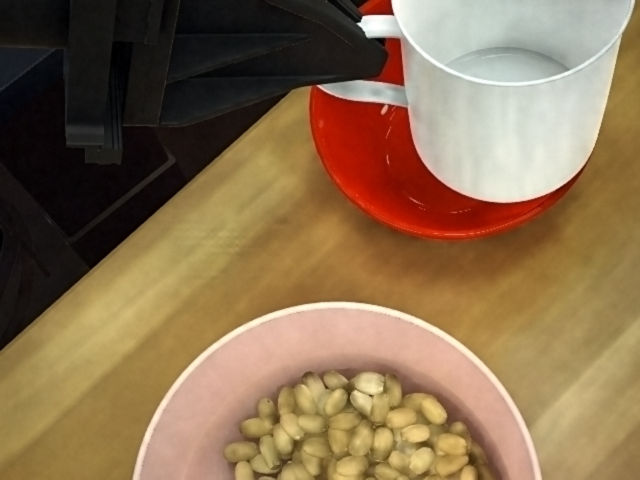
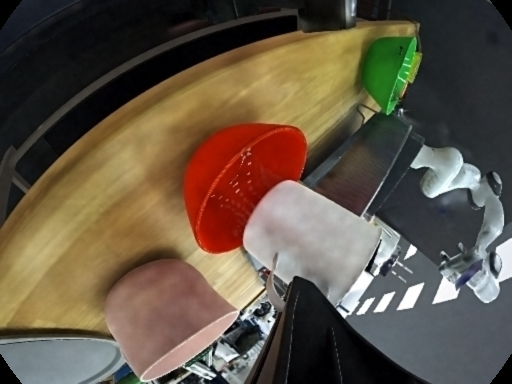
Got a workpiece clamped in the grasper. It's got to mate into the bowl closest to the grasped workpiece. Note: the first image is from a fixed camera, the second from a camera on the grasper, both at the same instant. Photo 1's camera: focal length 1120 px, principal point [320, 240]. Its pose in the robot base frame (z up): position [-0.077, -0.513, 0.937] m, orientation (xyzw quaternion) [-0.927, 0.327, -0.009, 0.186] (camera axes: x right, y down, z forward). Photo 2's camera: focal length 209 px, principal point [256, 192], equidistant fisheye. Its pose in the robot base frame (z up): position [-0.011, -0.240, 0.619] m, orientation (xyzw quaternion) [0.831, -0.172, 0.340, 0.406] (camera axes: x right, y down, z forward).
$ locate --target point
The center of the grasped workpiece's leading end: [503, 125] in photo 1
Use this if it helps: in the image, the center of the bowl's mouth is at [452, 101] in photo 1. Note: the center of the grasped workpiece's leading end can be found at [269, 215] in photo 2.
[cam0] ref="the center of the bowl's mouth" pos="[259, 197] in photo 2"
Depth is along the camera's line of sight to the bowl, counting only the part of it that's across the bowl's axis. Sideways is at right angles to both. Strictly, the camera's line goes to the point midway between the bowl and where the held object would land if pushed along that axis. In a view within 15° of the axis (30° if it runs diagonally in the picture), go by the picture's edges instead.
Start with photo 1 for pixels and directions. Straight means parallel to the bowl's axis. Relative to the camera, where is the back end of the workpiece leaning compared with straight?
Away from the camera
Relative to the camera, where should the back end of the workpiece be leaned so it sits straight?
Toward the camera
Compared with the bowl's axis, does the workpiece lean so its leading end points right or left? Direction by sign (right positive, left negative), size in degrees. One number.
1.1
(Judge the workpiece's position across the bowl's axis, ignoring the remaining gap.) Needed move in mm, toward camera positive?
-13.1 mm
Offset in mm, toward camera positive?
13.1 mm
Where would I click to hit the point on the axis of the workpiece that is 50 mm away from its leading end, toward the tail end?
[508, 44]
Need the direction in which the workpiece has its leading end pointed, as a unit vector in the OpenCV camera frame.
[0.11, 0.44, 0.89]
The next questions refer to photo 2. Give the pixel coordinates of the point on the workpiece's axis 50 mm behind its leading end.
[321, 250]
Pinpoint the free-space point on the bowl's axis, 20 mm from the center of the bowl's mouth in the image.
[279, 213]
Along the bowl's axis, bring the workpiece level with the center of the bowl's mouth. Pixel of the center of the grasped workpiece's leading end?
[263, 210]
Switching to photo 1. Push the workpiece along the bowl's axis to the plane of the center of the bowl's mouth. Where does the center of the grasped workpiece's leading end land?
[502, 134]
